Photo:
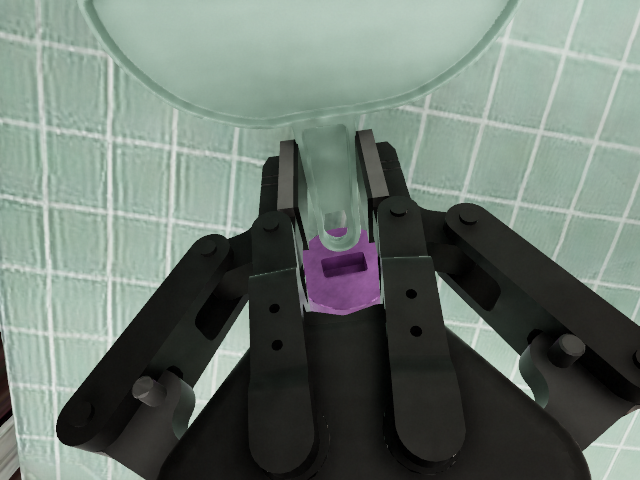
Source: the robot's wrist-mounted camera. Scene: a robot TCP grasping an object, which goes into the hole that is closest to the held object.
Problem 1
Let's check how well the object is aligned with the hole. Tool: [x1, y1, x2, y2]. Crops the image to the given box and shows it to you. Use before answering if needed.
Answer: [240, 100, 440, 300]
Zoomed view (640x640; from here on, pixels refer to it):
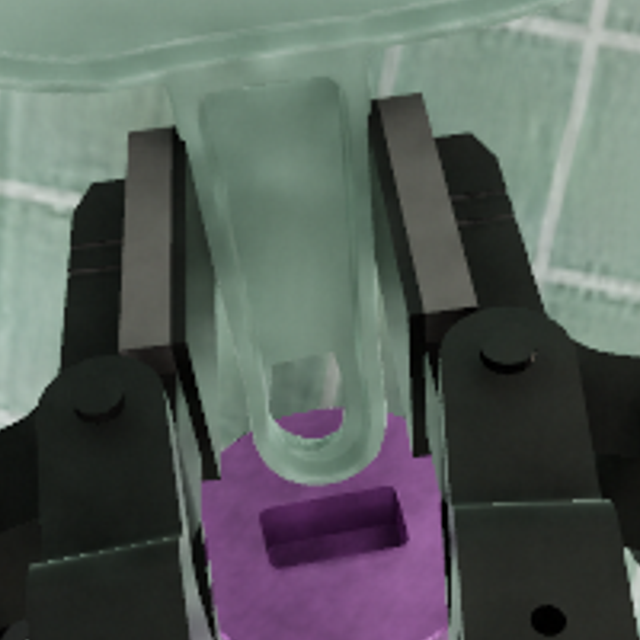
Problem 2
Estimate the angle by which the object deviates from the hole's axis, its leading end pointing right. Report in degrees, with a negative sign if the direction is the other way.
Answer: 0
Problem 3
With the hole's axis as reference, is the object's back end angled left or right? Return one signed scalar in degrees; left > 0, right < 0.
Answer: 0
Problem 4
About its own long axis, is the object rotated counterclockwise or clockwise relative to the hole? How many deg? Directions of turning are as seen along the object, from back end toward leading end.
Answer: clockwise, 5 deg
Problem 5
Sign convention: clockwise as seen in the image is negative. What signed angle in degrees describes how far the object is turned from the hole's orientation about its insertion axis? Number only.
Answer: -5
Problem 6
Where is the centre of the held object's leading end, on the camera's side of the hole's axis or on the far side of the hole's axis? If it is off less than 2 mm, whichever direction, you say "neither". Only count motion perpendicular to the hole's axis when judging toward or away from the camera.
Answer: neither
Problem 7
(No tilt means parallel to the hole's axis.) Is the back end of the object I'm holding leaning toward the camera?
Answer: Yes.
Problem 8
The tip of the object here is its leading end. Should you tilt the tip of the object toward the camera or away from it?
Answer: toward
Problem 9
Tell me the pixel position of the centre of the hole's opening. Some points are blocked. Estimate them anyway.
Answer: [332, 526]
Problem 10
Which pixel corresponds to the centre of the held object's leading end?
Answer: [323, 467]
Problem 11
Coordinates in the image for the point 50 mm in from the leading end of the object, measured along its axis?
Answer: [290, 242]
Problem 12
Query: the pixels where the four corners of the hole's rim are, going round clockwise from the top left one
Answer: [258, 509], [394, 484], [410, 544], [268, 571]
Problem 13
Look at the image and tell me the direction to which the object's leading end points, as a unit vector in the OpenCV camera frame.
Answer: [0.13, 0.59, 0.80]
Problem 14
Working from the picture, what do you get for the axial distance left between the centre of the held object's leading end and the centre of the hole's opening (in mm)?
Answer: 16.7 mm
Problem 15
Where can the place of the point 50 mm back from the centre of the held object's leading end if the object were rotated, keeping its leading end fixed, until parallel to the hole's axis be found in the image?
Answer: [291, 230]
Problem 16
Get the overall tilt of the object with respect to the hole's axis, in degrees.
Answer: 3 deg
